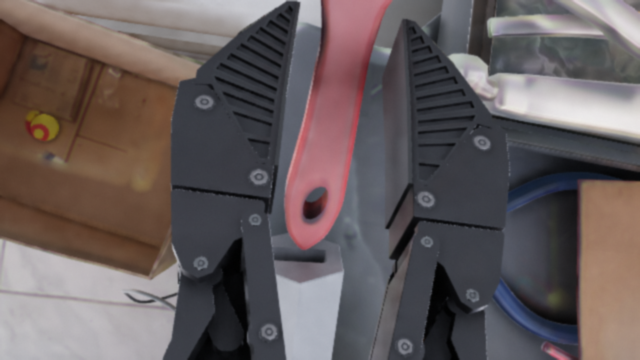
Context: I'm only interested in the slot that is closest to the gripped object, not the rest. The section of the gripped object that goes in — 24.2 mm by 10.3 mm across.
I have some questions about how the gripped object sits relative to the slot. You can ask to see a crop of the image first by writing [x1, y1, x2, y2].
[180, 80, 430, 330]
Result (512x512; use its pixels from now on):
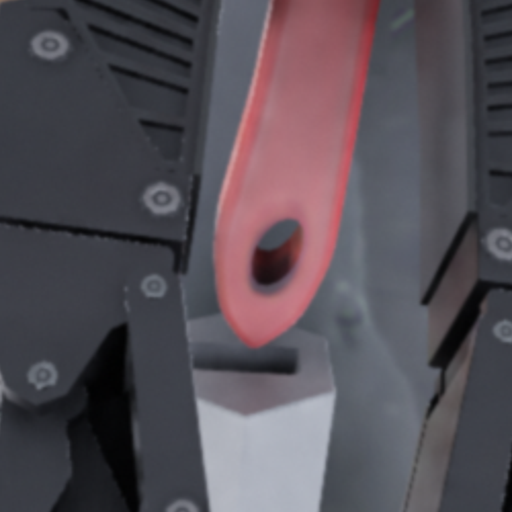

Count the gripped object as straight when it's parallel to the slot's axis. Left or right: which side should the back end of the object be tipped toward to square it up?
Left

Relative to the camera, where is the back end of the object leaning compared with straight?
Toward the camera

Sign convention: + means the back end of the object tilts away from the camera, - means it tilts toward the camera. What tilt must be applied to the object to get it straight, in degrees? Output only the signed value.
+17

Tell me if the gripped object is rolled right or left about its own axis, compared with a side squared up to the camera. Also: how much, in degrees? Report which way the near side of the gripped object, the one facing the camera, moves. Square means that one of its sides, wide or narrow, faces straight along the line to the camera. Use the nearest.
6° right

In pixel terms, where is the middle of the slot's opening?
(243, 357)

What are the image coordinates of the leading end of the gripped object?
(252, 335)

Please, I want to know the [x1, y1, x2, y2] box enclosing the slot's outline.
[184, 341, 302, 375]

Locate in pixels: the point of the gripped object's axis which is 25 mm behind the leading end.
(270, 252)

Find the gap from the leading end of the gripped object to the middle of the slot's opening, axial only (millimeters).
5.8
